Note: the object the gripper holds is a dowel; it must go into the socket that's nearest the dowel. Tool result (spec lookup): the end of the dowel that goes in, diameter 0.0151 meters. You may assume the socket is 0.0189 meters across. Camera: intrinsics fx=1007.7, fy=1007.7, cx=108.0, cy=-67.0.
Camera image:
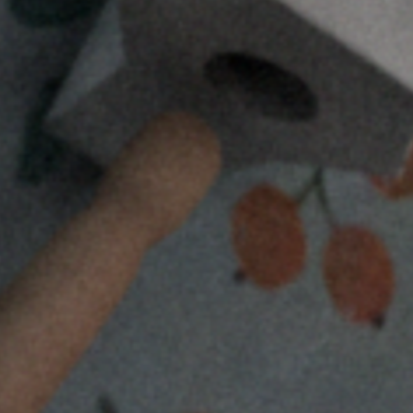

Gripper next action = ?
Swing the dowel's tail end 14° right and 2° toward the camera, pivoting on its leading end. Shift the dowel 6.3 mm right and 12.4 mm toward the camera. Then slide it straight in.
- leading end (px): [202, 122]
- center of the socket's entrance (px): [260, 87]
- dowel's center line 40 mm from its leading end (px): [45, 318]
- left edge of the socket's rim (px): [203, 63]
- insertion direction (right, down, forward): [0.41, -0.75, 0.51]
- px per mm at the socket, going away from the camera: 2.9
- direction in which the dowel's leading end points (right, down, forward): [0.63, -0.65, 0.42]
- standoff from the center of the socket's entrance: 3.9 mm
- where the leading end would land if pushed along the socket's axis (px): [211, 102]
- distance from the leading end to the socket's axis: 13.9 mm
